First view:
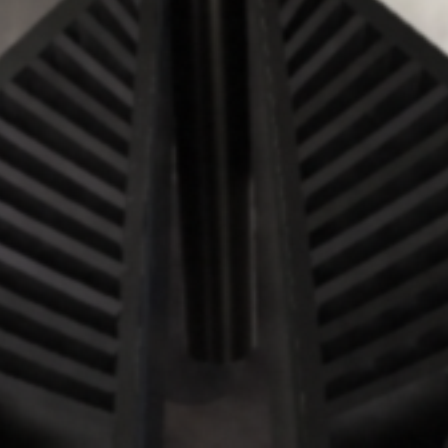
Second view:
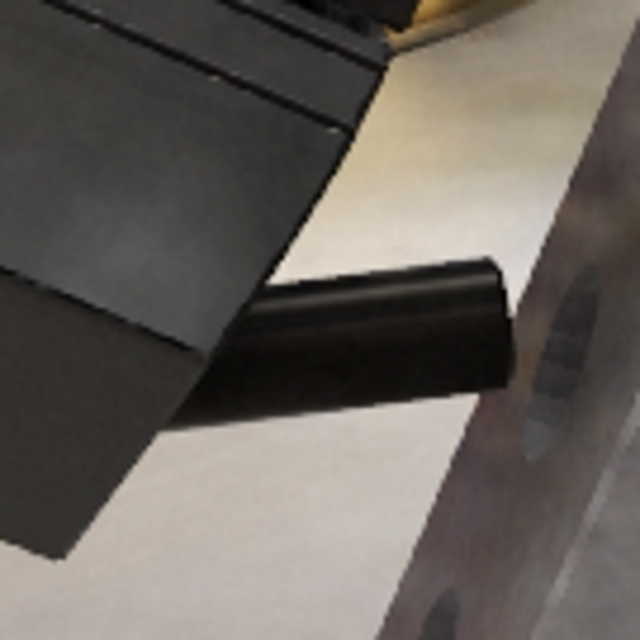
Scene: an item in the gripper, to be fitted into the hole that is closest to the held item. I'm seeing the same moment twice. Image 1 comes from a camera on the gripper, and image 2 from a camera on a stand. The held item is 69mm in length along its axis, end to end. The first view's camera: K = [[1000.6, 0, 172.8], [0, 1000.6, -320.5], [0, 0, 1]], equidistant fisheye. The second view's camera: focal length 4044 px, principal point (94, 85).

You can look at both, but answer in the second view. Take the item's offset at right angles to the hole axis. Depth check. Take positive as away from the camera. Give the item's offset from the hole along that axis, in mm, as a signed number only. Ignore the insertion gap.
+3

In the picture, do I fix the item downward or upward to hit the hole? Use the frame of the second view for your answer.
Fix it downward in the picture.

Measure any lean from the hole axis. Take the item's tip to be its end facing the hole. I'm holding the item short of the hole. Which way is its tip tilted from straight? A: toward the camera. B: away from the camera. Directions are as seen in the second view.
A

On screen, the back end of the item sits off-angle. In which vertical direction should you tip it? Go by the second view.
Up

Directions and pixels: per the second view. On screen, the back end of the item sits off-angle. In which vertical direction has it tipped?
Down
